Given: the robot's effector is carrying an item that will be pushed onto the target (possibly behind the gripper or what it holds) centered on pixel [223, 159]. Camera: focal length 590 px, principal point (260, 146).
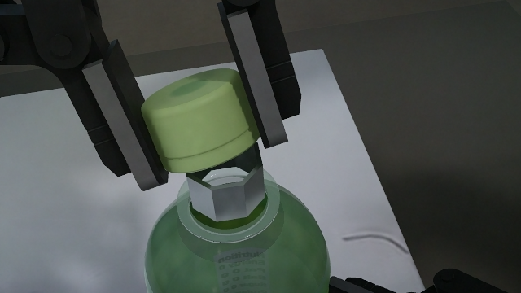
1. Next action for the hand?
Tilt the item's top 12° right and 24° toward the camera, pivoting on its lower end. Shift the item 3 mm right and 2 mm away from the camera. Then push it straight on.
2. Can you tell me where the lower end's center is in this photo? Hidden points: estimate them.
(212, 146)
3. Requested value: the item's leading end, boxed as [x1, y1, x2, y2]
[163, 122, 261, 173]
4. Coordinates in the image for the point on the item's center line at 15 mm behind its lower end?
(192, 98)
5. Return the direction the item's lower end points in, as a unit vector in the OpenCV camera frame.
[0.31, 0.87, 0.38]
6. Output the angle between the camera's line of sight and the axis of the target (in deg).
43°
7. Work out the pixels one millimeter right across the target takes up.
3.4
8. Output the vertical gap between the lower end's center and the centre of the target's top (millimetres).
8 mm
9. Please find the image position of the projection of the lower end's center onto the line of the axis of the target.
(220, 139)
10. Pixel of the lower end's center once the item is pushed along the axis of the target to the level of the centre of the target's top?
(215, 166)
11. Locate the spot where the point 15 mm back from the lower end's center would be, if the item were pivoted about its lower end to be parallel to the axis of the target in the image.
(205, 106)
